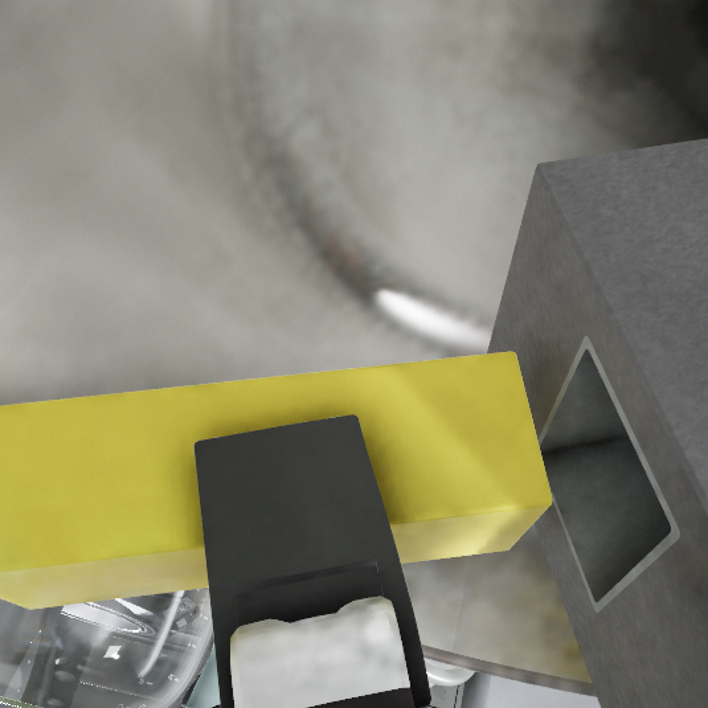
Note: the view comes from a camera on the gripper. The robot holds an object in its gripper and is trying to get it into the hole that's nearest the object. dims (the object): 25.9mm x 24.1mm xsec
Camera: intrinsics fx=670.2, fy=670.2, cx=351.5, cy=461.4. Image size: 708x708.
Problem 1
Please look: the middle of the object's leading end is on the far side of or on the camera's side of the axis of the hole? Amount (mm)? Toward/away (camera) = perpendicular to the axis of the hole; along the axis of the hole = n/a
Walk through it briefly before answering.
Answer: Leading end at x=513, y=457, hole at x=591, y=483
Gap along the axis ≈ 9.3 mm
Pushed straight in, it lands at x=569, y=446
Its miss has a component of 14.1 px away from the camera
Scale that way ≈ 2.68 px/mm
Offset = 14.1 / 2.68 = 5.3 mm
Answer: 5.3 mm to the far side
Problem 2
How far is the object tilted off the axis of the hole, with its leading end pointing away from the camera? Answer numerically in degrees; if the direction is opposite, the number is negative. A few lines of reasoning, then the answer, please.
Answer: Leading end at x=513, y=457
50 mm back along its center line: x=196, y=493
If it were straight, that would be at x=197, y=515
The difference has a component of 1.1 px away from the camera
At about 1.05 px/mm, that's 1.1 / 1.05 = 1.0 mm
Its rear end leans asin(1.0 / 50) = 1° that way, so its leading end points towards the camera
Answer: -1
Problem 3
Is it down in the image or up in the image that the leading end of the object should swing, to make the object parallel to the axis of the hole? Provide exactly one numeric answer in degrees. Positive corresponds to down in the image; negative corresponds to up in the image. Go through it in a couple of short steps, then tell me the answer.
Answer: Leading end at x=513, y=457
50 mm back along its center line: x=196, y=493
If it were straight, that would be at x=197, y=515
The difference has a component of 22.2 px up in the image
At about 6.53 px/mm, that's 22.2 / 6.53 = 3.4 mm
Its rear end leans asin(3.4 / 50) = 4° that way, so its leading end points down in the image
Answer: -4
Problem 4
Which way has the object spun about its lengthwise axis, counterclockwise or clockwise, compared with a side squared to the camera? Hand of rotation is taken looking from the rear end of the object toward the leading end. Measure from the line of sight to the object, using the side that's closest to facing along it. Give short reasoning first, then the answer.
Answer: Across its leading end, its midline runs from x=497, y=389 to x=530, y=530
Square to the camera, that would run from x=504, y=381 to x=522, y=532
So it's rolled about 20° counterclockwise
Answer: Counterclockwise
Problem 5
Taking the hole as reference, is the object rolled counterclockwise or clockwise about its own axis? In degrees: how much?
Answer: 7° clockwise
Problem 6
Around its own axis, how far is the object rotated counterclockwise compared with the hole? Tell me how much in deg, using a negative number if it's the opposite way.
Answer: -7
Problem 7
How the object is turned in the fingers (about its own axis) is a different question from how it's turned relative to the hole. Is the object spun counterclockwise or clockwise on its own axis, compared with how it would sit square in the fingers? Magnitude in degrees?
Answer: 7° clockwise
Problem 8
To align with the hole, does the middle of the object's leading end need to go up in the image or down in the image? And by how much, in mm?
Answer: 6.2 mm down
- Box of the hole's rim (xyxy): [537, 346, 672, 604]
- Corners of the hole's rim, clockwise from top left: x=586, y=346, x=672, y=530, x=595, y=604, x=537, y=452
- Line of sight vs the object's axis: 73°
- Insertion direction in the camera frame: [0.98, -0.18, 0.08]
